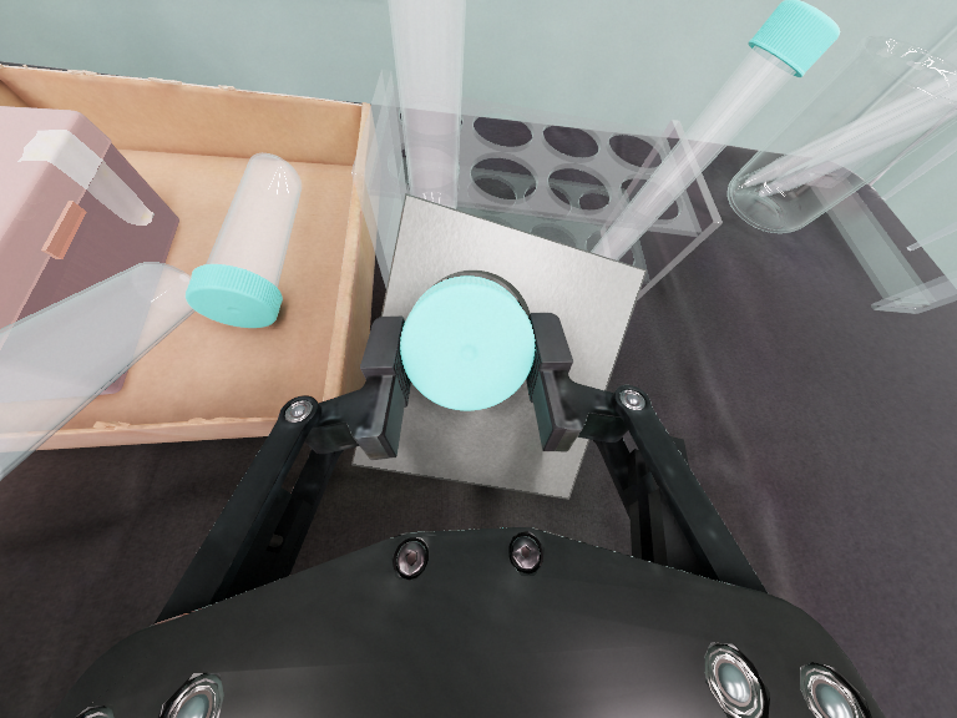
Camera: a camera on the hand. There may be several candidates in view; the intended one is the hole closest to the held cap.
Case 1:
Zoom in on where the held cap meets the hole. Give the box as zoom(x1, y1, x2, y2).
zoom(330, 230, 600, 500)
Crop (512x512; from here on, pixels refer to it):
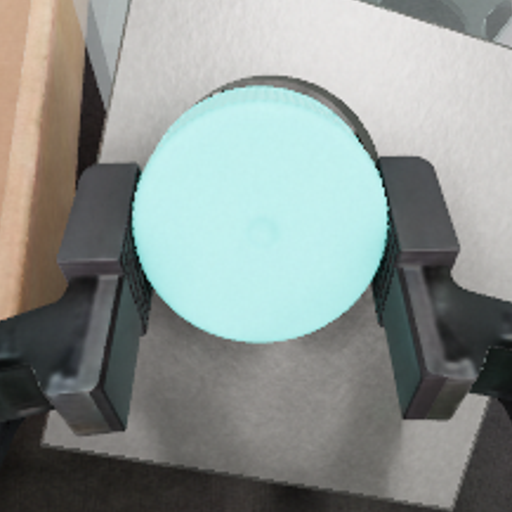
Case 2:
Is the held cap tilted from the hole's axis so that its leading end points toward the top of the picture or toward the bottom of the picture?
up
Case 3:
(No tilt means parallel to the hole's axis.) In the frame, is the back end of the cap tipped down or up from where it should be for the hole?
down
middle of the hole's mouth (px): [272, 193]
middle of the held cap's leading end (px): [260, 205]
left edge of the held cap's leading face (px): [145, 204]
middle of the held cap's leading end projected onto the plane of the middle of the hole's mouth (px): [254, 197]
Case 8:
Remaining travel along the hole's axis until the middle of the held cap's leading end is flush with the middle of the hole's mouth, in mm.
Can't tell exactly from nearly end-on: roughly 6 to 17 mm. A look from the side would settle it.
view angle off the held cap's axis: 17°
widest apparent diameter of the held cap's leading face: 229 px
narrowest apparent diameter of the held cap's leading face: 220 px
